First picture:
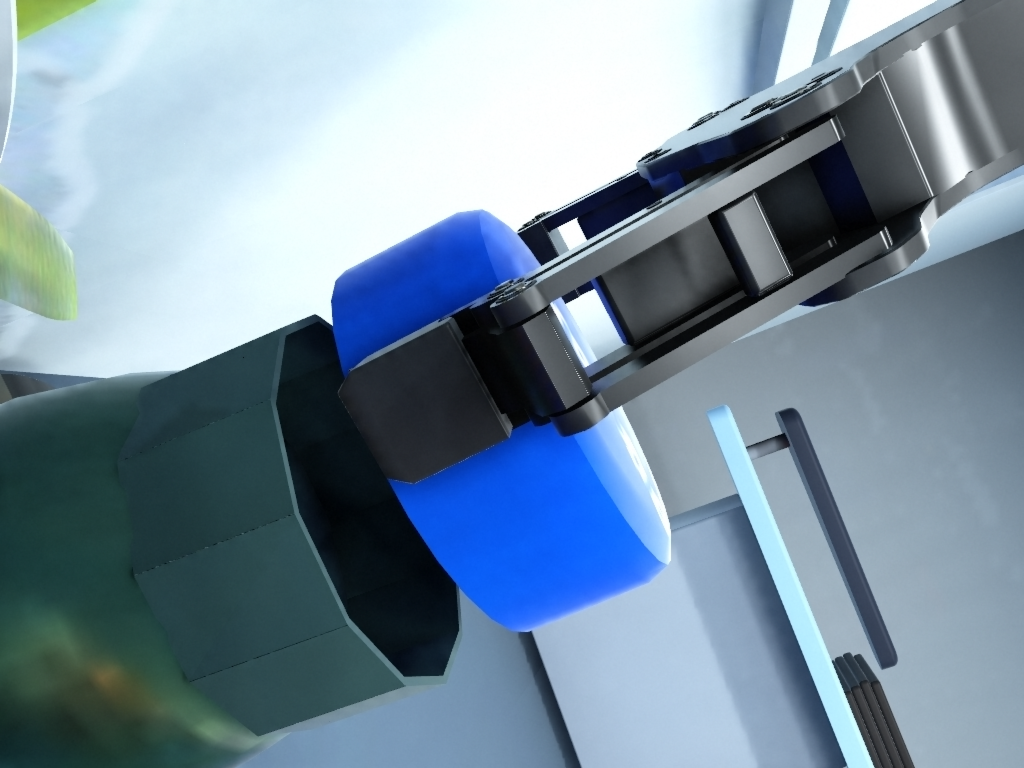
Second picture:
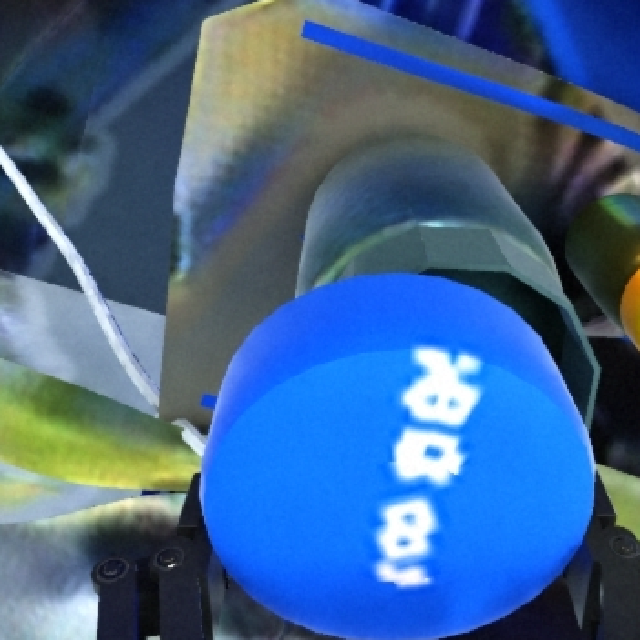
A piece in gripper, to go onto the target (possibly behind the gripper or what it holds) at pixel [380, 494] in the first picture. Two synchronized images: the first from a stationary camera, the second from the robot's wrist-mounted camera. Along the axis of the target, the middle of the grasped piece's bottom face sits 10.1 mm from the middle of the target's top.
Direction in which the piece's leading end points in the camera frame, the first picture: [-0.87, 0.45, 0.18]
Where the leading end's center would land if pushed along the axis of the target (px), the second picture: [389, 400]
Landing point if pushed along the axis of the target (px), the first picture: [396, 464]
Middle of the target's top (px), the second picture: [454, 398]
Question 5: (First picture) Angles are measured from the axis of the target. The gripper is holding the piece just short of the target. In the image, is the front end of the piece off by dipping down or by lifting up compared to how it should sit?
down
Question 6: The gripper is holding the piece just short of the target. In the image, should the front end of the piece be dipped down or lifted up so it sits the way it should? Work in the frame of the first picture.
up
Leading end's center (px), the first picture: [445, 445]
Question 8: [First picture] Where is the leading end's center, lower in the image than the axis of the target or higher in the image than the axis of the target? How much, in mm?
Higher, 4.0 mm
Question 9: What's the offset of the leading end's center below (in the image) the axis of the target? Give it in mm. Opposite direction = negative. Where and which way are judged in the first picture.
-4.0
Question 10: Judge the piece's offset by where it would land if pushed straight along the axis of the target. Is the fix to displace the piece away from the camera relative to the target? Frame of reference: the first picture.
No
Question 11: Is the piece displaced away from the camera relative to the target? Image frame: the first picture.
Yes
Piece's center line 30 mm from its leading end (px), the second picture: [398, 526]
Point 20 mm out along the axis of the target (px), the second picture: [467, 447]
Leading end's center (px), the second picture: [392, 424]
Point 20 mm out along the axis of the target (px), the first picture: [485, 453]
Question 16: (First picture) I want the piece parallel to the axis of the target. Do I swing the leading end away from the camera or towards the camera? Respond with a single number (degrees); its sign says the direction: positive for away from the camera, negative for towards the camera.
-1
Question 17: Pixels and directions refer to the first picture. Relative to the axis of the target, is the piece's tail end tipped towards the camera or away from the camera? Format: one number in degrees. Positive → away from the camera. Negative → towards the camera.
-1
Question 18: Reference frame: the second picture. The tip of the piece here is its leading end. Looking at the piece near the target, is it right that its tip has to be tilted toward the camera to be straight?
No
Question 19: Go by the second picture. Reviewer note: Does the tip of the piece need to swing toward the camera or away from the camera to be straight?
The tip needs to swing 5° away from the camera.
